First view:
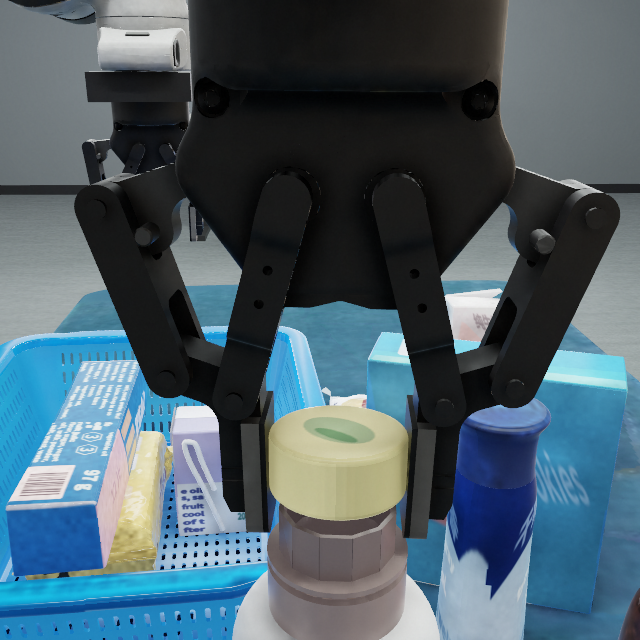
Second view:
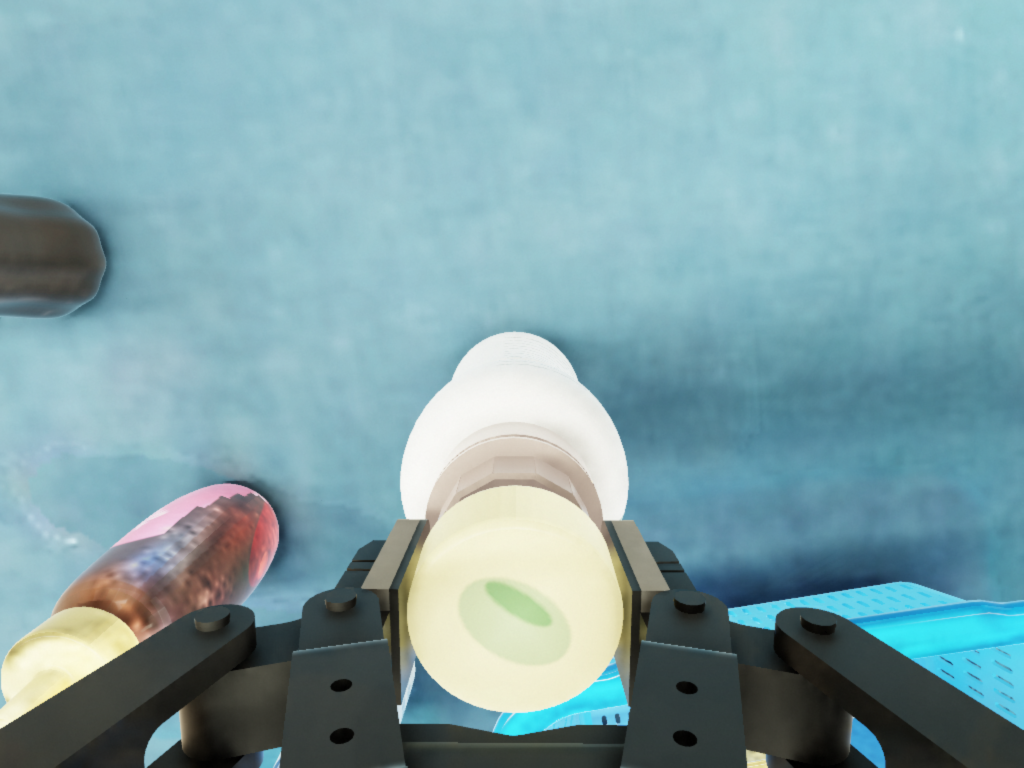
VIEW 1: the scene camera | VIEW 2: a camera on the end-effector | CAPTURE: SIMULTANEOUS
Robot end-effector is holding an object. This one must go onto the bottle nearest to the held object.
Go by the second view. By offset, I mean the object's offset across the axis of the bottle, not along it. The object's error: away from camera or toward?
Away from the camera.
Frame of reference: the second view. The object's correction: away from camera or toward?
Toward the camera.
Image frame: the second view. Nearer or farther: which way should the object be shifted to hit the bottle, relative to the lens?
Nearer
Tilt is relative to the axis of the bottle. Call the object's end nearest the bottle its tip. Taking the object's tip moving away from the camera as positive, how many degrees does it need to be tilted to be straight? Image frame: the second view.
5°
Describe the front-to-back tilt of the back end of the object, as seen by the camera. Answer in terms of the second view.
Leaning away from the camera
